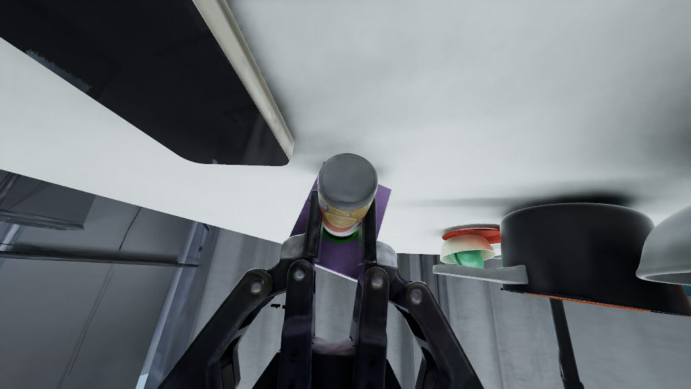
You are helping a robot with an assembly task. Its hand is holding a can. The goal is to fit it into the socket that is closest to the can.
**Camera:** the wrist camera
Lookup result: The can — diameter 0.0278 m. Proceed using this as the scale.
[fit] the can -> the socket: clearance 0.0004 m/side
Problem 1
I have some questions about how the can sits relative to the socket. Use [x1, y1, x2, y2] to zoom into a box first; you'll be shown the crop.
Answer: [300, 150, 420, 270]
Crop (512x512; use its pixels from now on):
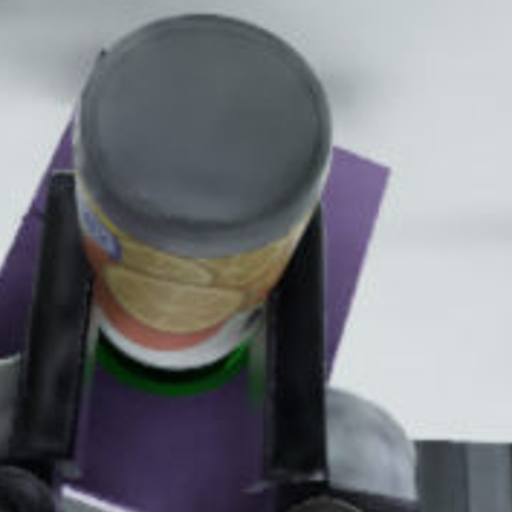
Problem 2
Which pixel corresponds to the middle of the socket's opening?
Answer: (173, 293)
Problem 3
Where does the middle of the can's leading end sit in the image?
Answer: (175, 284)
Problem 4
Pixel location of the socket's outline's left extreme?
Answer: (83, 289)
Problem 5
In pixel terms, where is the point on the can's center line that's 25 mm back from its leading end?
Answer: (188, 217)
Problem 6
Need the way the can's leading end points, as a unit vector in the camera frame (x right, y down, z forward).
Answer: [-0.08, 0.44, 0.90]
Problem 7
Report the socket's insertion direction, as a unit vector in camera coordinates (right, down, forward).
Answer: [-0.19, 0.34, 0.92]
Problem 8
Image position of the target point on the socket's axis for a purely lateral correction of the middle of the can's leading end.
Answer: (180, 283)
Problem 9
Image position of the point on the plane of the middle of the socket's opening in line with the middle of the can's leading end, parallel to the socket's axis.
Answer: (169, 293)
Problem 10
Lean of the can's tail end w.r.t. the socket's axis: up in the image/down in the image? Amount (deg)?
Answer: 6° up
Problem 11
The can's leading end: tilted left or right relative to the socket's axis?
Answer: right
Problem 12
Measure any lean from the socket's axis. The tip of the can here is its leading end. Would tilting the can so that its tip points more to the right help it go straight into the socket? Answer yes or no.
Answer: no
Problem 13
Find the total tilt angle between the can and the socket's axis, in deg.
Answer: 8
